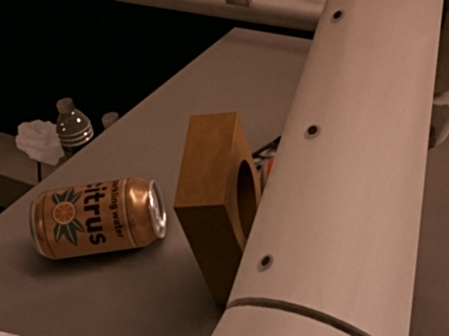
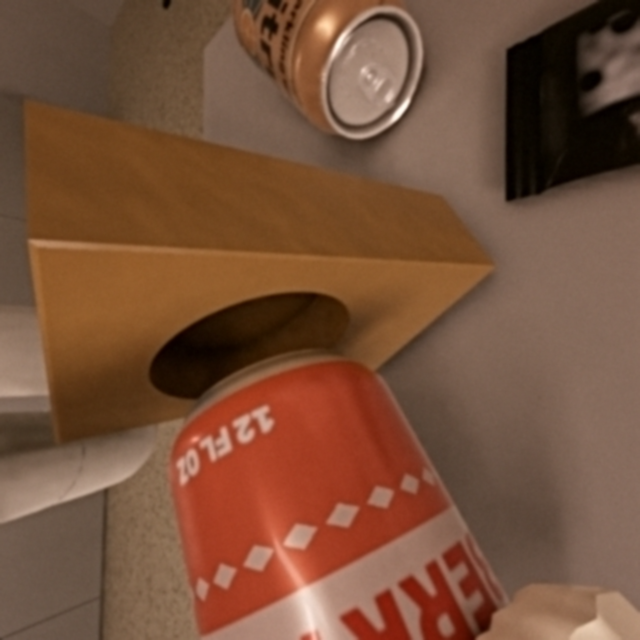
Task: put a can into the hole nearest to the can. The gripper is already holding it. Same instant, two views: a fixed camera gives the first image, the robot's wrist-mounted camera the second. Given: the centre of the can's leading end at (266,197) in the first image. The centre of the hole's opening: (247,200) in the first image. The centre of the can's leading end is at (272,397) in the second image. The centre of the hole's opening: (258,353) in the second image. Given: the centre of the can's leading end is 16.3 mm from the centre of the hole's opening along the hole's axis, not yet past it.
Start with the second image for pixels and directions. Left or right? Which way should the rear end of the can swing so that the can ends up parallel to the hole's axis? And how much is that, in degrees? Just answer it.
2° left
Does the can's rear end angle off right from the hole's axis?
Yes
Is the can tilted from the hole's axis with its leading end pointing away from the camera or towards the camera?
Away
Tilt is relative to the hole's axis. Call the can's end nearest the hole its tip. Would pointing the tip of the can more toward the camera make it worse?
No
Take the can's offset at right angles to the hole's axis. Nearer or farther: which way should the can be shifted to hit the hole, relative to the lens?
Farther
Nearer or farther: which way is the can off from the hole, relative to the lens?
Nearer
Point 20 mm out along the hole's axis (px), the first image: (271,199)
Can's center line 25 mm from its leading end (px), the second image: (302,477)
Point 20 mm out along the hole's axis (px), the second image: (277,409)
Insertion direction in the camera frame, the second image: [-0.37, -0.82, 0.44]
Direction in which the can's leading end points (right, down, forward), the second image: [-0.39, -0.77, 0.50]
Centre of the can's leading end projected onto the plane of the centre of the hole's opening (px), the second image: (257,352)
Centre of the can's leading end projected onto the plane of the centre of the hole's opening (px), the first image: (246,198)
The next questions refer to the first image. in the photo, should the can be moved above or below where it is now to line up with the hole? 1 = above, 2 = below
2
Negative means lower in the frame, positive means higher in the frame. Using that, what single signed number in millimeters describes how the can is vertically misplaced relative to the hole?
+1.2 mm
